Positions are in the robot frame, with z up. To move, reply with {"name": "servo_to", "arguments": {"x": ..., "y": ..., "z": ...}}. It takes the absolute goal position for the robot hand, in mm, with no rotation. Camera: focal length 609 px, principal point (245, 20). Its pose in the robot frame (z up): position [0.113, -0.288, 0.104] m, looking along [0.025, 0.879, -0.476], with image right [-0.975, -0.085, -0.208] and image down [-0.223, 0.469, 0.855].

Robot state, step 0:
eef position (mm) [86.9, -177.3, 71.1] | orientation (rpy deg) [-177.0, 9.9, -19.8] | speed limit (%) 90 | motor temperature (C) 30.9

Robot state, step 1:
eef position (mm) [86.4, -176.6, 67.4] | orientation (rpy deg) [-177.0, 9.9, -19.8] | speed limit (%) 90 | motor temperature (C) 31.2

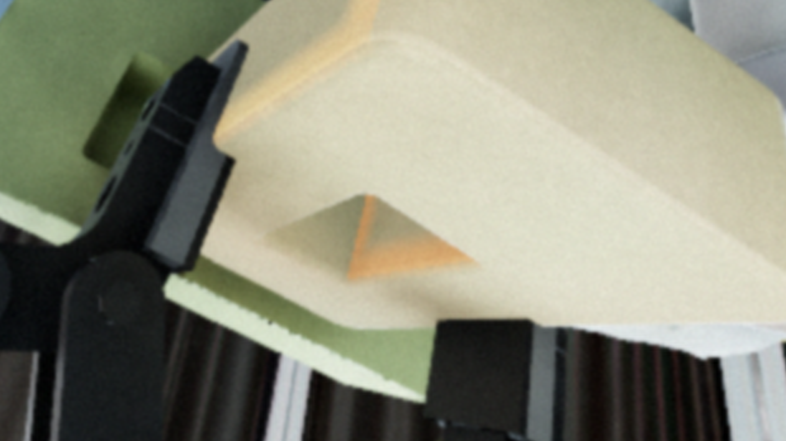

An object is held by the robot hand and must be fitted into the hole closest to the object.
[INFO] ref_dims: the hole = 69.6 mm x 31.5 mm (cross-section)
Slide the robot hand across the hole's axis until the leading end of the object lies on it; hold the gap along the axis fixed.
{"name": "servo_to", "arguments": {"x": 94.5, "y": -179.4, "z": 55.8}}
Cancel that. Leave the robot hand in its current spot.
{"name": "servo_to", "arguments": {"x": 86.4, "y": -176.6, "z": 67.4}}
